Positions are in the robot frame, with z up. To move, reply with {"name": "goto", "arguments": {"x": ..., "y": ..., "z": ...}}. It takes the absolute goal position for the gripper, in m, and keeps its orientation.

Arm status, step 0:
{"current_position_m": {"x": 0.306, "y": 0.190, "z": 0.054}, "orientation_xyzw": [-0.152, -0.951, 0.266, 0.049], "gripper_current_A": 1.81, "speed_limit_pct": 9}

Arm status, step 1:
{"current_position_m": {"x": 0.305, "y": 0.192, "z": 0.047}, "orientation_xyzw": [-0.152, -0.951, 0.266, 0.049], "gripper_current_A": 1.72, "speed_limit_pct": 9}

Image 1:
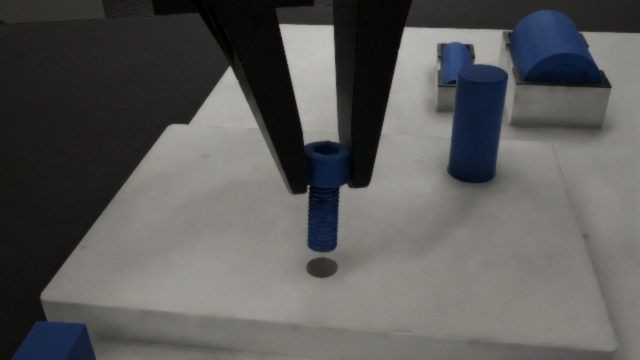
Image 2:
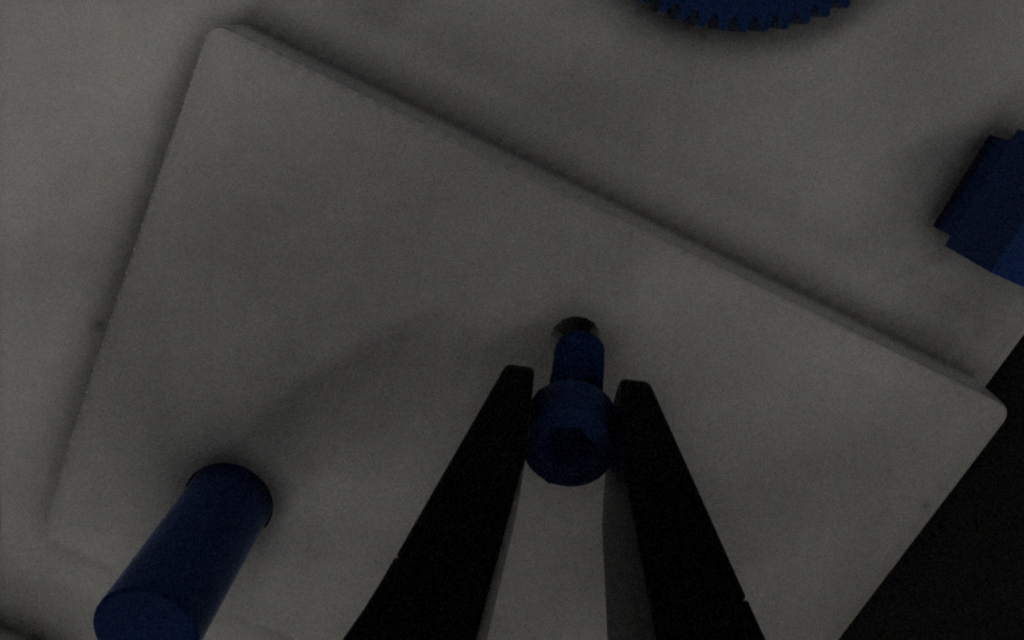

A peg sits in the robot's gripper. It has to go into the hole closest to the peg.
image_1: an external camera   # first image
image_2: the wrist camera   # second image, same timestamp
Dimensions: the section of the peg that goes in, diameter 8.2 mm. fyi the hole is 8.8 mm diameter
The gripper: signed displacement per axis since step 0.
{"x": -0.001, "y": 0.002, "z": -0.007}
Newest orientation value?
[-0.152, -0.951, 0.266, 0.049]
